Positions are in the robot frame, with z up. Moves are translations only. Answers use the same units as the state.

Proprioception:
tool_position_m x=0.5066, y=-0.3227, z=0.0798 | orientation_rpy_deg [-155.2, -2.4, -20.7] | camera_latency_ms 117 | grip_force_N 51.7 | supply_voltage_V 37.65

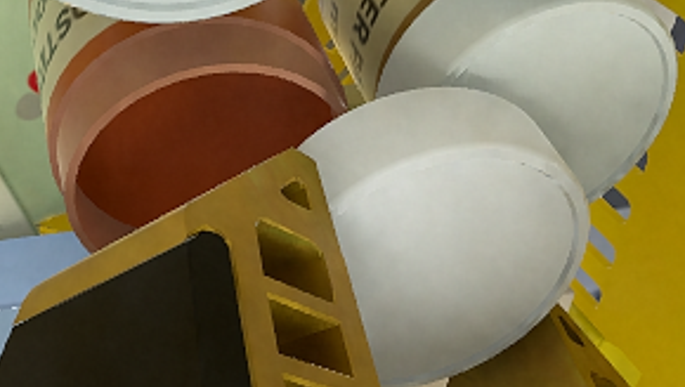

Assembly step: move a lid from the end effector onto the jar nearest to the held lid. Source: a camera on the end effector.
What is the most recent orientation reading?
[-155.2, -2.4, -20.7]
